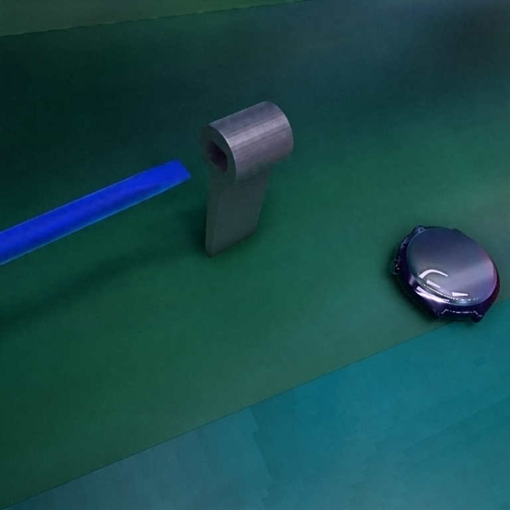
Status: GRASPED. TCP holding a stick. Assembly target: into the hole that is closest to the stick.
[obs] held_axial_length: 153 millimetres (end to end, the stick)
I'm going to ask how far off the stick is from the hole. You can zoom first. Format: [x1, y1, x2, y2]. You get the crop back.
[100, 80, 230, 210]
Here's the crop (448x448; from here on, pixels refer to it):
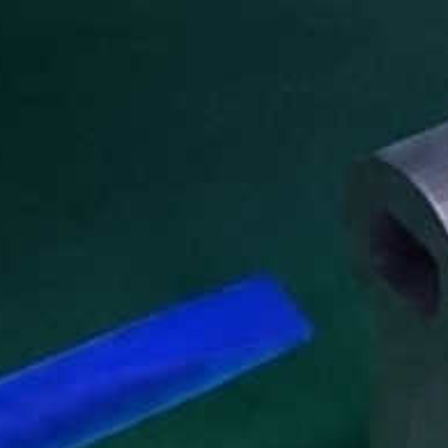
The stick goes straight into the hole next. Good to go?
Yes. It's lined up and straight, so guide it straight in.
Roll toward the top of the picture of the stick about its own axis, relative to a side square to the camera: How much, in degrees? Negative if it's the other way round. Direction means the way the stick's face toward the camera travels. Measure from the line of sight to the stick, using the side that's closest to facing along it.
33
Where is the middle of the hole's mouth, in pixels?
[404, 263]
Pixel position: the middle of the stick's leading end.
[291, 304]
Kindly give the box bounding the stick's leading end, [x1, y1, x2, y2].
[267, 271, 316, 338]
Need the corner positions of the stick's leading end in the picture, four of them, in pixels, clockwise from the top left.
[268, 271], [316, 329], [314, 338], [267, 279]
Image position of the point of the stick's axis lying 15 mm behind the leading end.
[157, 362]
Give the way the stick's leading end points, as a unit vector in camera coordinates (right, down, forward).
[0.78, -0.44, 0.45]
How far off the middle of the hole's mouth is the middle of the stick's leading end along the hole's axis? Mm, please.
13.1 mm
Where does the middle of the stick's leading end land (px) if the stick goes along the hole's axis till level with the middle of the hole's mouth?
[400, 256]
